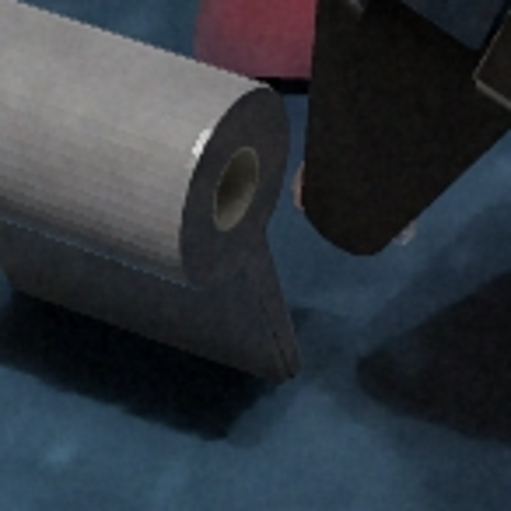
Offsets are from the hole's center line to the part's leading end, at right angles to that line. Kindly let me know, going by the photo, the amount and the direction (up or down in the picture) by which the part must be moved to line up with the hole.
Down, 3 mm
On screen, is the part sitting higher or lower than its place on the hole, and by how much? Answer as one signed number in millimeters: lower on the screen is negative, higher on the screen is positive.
+3 mm
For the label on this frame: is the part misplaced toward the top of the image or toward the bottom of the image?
Top
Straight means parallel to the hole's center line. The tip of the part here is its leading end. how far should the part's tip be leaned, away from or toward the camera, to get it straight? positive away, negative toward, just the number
+7°
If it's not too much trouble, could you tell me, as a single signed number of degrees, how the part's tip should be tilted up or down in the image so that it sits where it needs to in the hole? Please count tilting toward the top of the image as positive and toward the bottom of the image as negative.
-12°
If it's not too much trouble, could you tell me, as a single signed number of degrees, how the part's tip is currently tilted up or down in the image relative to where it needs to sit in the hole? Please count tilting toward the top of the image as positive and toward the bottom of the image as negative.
+12°
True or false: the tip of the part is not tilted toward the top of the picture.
False
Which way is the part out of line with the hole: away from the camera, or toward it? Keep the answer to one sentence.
It is out of line away from the camera.
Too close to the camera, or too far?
Too far.
